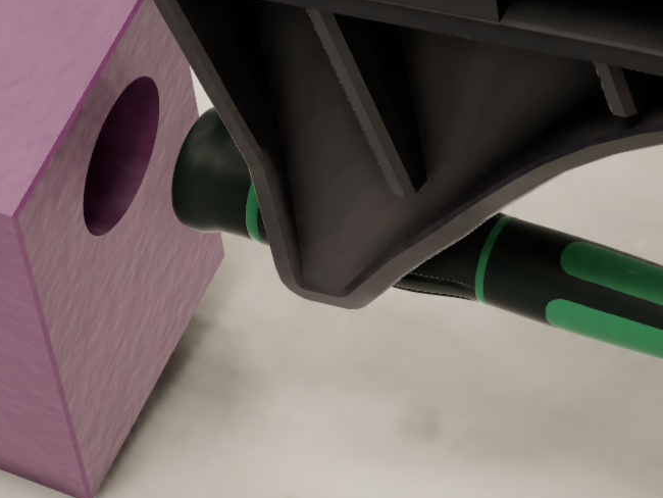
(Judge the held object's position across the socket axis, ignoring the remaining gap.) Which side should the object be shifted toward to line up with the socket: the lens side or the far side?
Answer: the lens side

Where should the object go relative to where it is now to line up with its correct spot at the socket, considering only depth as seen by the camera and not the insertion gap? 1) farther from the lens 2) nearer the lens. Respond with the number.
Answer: 2

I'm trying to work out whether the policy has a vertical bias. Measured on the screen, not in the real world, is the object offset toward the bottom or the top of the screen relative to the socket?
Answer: Top

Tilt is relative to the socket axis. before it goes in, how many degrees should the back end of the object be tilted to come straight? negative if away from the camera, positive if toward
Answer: -6°

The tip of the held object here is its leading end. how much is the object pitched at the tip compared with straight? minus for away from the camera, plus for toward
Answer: -6°
